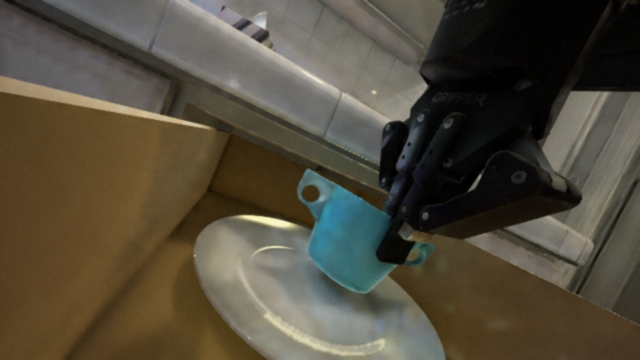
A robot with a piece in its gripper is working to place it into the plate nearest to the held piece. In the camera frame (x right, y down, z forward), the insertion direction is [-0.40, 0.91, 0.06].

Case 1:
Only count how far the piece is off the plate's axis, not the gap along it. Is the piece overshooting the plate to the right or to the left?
right
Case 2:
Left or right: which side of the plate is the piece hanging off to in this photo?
right
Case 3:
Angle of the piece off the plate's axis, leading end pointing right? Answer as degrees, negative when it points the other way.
-7
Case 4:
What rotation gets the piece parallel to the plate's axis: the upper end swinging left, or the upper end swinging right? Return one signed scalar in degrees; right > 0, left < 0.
-7
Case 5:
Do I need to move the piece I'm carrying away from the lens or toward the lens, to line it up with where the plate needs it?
I need to move it toward the lens.
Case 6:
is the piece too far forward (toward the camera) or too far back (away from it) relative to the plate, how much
too far back, 7 mm
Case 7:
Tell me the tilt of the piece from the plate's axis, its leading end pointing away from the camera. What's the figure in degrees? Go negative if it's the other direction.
-5
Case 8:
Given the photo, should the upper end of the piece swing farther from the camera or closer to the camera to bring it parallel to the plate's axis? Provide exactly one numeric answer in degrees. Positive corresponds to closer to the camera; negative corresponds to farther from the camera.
5
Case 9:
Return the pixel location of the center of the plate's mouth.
[326, 272]
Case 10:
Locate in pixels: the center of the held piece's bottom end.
[337, 268]
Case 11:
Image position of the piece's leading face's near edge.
[332, 280]
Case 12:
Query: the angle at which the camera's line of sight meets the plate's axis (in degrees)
67
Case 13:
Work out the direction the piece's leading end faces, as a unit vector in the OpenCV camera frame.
[-0.52, 0.85, 0.00]
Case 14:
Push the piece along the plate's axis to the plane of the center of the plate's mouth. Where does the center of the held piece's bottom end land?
[334, 273]
